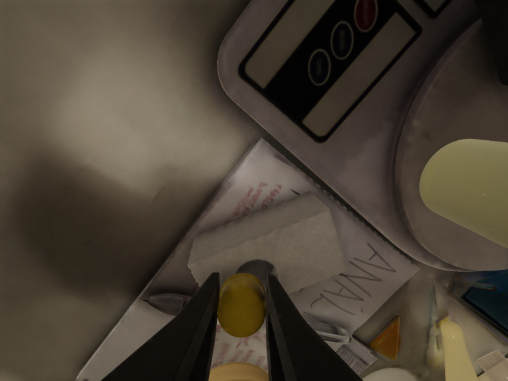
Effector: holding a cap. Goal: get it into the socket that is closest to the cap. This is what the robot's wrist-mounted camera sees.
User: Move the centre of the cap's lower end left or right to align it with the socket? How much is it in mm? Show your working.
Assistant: Leading end at (242, 297), socket at (256, 278)
Gap along the axis ≈ 13.6 mm
Pushed straight in, it lands at (240, 278)
Its miss has a component of 15.2 px left
Scale that way ≈ 1.92 px/mm
Offset = 15.2 / 1.92 = 7.9 mm
Answer: Right, 7.9 mm
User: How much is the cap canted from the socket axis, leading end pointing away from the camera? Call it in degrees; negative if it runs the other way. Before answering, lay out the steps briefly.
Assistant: If it were straight, the cap would be seen about 41° from end-on
It's seen about 17° from end-on
Its tail end leans 41 - 17 = 24° towards the camera, so its leading end points away from the camera
Answer: 24
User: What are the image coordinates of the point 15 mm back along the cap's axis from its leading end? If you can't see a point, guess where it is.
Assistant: (241, 308)
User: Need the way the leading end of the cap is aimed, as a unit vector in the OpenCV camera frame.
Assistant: [-0.02, 0.12, 0.99]
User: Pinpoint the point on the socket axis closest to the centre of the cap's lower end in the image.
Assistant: (259, 297)
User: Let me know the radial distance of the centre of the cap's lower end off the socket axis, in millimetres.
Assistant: 8.1 mm
